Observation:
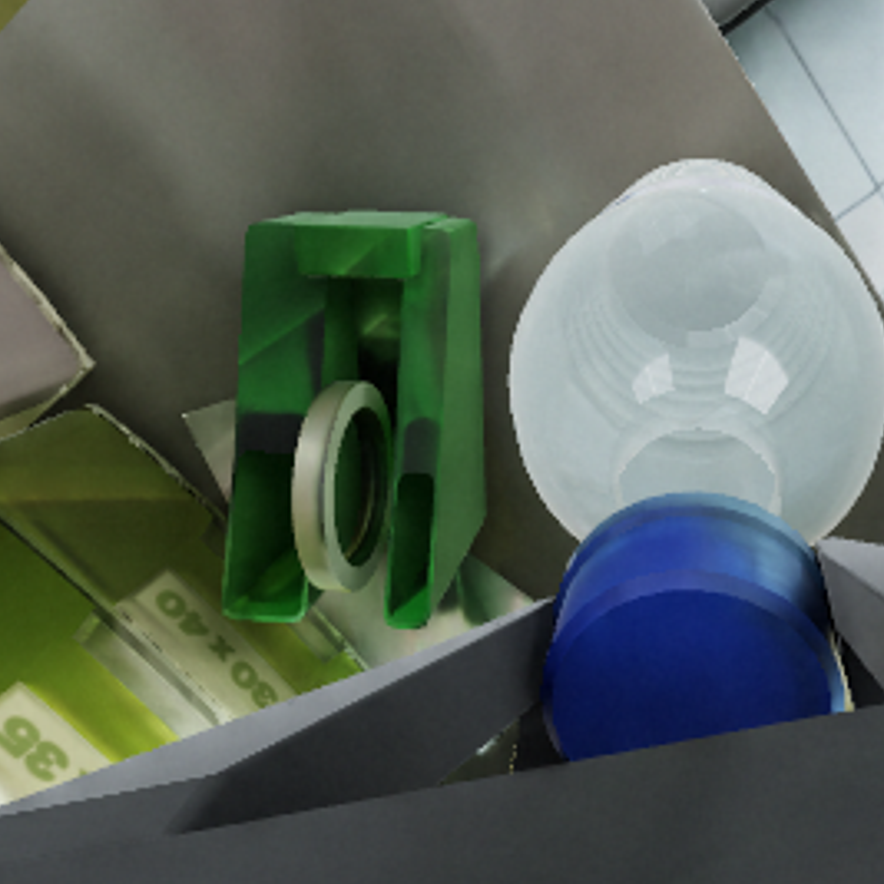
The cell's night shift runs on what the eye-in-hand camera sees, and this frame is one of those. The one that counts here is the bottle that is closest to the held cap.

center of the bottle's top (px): (696, 508)
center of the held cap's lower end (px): (694, 618)
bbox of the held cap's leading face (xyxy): [558, 491, 834, 732]
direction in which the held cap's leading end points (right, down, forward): [0.08, -0.37, 0.93]
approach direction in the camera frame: [0.06, -0.33, 0.94]
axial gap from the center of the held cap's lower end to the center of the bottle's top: 0.030 m
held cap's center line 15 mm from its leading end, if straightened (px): (693, 682)
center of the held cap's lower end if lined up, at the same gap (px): (696, 596)
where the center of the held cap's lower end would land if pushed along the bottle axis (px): (695, 526)
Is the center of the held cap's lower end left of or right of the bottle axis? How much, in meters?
0.000 m
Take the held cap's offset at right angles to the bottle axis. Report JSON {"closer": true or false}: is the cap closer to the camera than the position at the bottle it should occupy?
{"closer": false}
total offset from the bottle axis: 0.003 m
